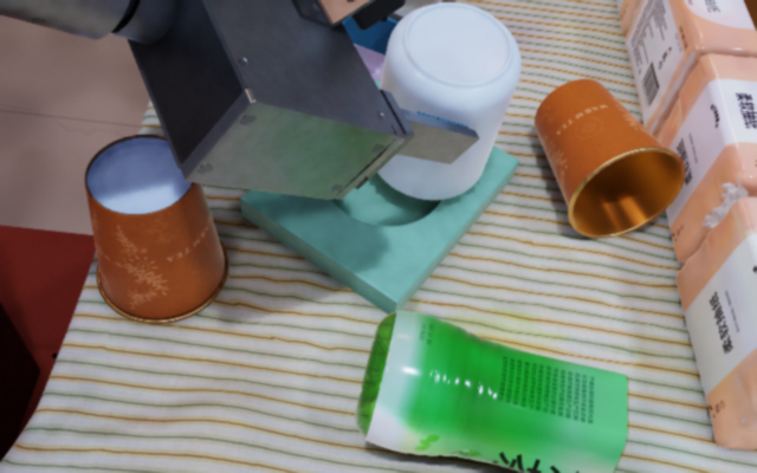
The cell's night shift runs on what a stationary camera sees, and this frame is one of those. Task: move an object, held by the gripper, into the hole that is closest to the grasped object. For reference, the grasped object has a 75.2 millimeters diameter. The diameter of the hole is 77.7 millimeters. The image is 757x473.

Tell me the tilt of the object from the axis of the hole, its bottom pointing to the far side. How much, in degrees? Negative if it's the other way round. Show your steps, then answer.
Bottom at (427, 150)
50 mm back along its center line: (441, 100)
If it were straight, that would be at (439, 92)
The difference has a component of 6.9 px to the near side
At about 1.17 px/mm, that's 6.9 / 1.17 = 5.9 mm
Its top leans asin(5.9 / 50) = 7° that way, so its bottom points to the far side
=> +7

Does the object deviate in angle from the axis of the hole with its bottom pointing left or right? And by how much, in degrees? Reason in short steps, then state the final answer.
Bottom at (427, 150)
50 mm back along its center line: (441, 100)
If it were straight, that would be at (439, 92)
The difference has a component of 3.4 px right
At about 1.72 px/mm, that's 3.4 / 1.72 = 2.0 mm
Its top leans asin(2.0 / 50) = 2° that way, so its bottom points left
=> left, 2°

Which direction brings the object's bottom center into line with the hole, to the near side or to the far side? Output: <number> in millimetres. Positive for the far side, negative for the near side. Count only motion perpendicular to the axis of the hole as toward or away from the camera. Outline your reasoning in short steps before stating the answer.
Bottom at (427, 150), hole at (384, 177)
Gap along the axis ≈ 10.8 mm
Pushed straight in, it lands at (424, 162)
Its miss has a component of 22.4 px to the far side
Scale that way ≈ 1.16 px/mm
Offset = 22.4 / 1.16 = 19.3 mm
=> -19.3
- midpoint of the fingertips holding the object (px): (427, 89)
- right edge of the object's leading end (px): (484, 162)
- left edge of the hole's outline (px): (324, 166)
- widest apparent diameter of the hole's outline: 123 px
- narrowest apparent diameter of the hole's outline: 92 px
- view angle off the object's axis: 37°
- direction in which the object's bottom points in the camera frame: [-0.11, 0.49, 0.87]
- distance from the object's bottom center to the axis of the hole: 30.4 mm
